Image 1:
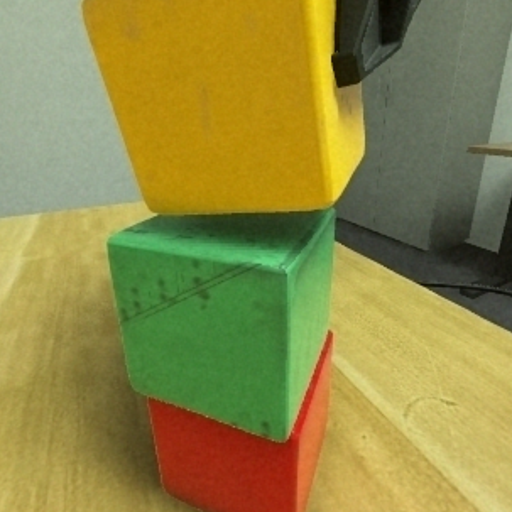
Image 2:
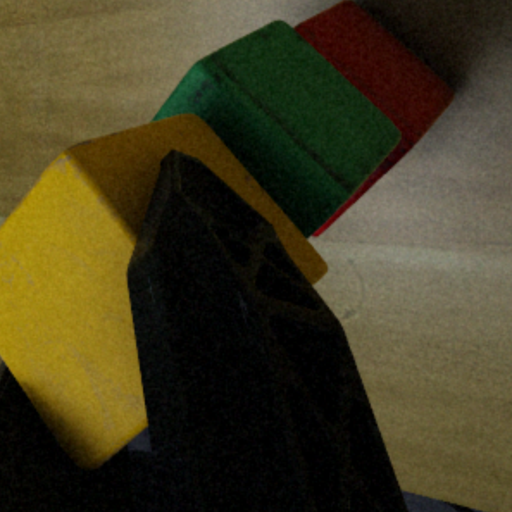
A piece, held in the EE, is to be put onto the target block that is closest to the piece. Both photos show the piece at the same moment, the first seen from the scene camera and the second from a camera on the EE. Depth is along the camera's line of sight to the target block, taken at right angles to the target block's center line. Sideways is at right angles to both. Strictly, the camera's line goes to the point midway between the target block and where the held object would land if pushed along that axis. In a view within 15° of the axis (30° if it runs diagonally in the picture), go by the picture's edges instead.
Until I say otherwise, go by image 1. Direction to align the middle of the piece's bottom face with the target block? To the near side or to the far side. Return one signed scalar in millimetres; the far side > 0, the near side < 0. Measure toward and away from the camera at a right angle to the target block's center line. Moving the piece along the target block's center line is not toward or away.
-3

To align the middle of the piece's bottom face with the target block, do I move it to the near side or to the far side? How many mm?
3 mm to the near side

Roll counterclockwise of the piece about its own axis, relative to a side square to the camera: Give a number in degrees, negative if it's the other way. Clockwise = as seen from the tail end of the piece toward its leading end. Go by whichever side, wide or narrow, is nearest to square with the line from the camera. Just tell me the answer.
-25

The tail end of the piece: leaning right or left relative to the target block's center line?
left

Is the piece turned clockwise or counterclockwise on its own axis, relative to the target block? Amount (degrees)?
1° clockwise

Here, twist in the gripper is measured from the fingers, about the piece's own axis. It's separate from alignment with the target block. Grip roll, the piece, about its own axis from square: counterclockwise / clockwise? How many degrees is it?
1° counterclockwise

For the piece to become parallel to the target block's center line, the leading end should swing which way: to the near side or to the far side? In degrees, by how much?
2° to the near side

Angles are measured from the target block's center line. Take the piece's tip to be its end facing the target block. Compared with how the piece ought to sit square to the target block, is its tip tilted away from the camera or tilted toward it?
Away from the camera

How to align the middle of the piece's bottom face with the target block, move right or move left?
left

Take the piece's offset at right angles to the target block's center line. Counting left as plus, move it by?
8 mm
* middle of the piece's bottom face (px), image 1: (267, 183)
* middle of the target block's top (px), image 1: (234, 218)
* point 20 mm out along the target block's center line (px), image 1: (230, 129)
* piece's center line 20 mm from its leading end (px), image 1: (251, 93)
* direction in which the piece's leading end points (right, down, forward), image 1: [0.18, 0.91, 0.38]
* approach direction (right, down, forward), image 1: [0.01, 0.94, 0.34]
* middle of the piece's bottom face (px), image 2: (201, 245)
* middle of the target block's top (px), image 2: (213, 191)
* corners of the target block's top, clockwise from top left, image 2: (194, 58), (343, 206), (230, 312), (105, 179)
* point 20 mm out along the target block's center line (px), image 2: (159, 233)
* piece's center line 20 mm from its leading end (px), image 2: (144, 277)
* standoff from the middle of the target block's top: 7 mm
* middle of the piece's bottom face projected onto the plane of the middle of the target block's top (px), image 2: (219, 229)
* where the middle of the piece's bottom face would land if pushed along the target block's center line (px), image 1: (268, 213)
